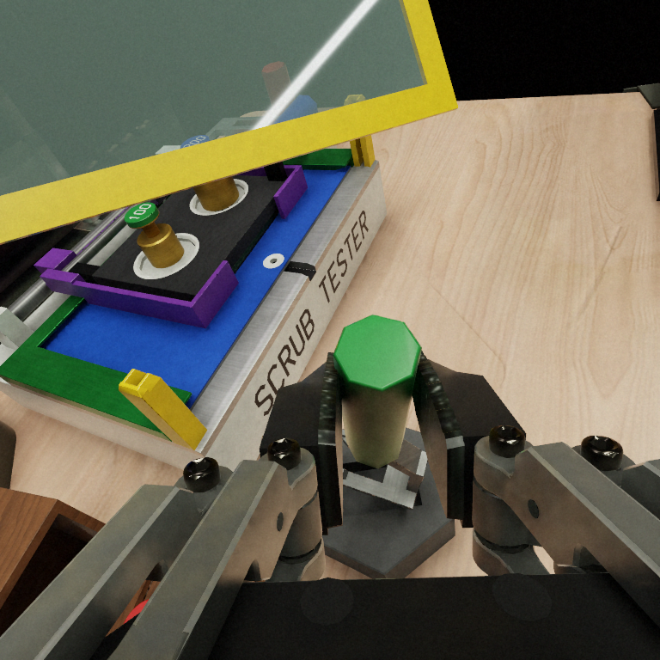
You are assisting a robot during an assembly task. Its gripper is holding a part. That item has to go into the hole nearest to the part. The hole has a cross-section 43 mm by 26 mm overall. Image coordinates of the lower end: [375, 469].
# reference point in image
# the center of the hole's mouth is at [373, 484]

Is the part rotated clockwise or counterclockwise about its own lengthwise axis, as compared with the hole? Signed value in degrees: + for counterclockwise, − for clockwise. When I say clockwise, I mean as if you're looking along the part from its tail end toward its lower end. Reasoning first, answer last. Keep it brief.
Across its lower end, its midline runs from [333, 455] to [419, 483]
Matched to the hole, that would run from [331, 473] to [419, 464]
So it's rolled about 24° clockwise
Answer: -24
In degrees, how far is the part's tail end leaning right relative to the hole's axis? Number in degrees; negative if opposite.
5
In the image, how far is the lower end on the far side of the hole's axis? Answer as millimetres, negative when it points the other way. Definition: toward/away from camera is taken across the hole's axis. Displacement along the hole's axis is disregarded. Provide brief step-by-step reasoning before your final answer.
Lower end at [375, 469], hole at [373, 484]
Gap along the axis ≈ 18.0 mm
Pushed straight in, it lands at [380, 484]
Its miss has a component of 2.3 px towards the camera
Scale that way ≈ 1.99 px/mm
Offset = 2.3 / 1.99 = 1.2 mm
Answer: -1.2
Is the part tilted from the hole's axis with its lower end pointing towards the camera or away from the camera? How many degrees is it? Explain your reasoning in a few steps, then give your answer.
Lower end at [375, 469]
50 mm back along its center line: [376, 435]
If it were straight, that would be at [355, 414]
The difference has a component of 24.6 px towards the camera
At about 2.39 px/mm, that's 24.6 / 2.39 = 10.3 mm
Its tail end leans asin(10.3 / 50) = 12° that way, so its lower end points away from the camera
Answer: 12° away
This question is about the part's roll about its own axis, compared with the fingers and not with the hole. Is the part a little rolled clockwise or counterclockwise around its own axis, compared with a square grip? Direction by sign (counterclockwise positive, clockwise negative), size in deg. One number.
-21
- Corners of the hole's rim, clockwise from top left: [329, 465], [412, 453], [422, 505], [332, 517]
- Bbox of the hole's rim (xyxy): [329, 453, 422, 517]
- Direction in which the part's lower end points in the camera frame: [0.08, 0.52, 0.85]
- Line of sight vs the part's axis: 14°
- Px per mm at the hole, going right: 2.0
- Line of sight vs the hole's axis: 23°
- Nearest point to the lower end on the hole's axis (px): [367, 469]
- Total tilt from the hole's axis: 13°
